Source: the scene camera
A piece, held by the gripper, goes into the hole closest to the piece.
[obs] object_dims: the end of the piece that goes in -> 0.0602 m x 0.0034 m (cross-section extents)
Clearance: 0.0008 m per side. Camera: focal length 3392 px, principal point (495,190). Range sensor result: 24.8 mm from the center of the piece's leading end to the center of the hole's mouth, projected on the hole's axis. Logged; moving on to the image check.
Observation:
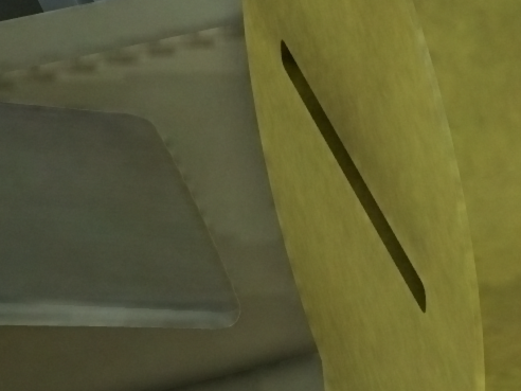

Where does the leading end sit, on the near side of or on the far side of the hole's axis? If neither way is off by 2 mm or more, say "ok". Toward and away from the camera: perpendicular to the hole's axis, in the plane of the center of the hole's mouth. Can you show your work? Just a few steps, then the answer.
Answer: Leading end at (200,216), hole at (349,170)
Gap along the axis ≈ 24.8 mm
Pushed straight in, it lands at (377,176)
Its miss has a component of 25.1 px to the near side
Scale that way ≈ 1.82 px/mm
Offset = 25.1 / 1.82 = 13.8 mm
So: Near side
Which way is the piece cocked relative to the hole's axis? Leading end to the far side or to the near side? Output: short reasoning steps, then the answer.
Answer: If it were straight, the piece would be seen about 78° from end-on
It's seen about 75° from end-on
Its tail end leans 78 - 75 = 3° to the near side, so its leading end points to the far side
So: Far side
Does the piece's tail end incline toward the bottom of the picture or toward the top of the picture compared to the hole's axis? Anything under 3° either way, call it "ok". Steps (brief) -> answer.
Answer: Leading end at (200,216)
20 mm back along its center line: (52,209)
If it were straight, that would be at (54,249)
The difference has a component of 39.4 px toward the top of the picture
At about 7.65 px/mm, that's 39.4 / 7.65 = 5.2 mm
Its tail end leans asin(5.2 / 20) = 15° that way, so its leading end points toward the bottom of the picture
So: Up
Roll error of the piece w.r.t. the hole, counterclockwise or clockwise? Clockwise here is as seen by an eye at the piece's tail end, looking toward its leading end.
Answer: Counterclockwise
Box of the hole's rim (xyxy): [280, 34, 426, 318]
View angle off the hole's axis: 76°
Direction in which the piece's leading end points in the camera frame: [0.94, 0.05, 0.34]
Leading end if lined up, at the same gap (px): (177,208)
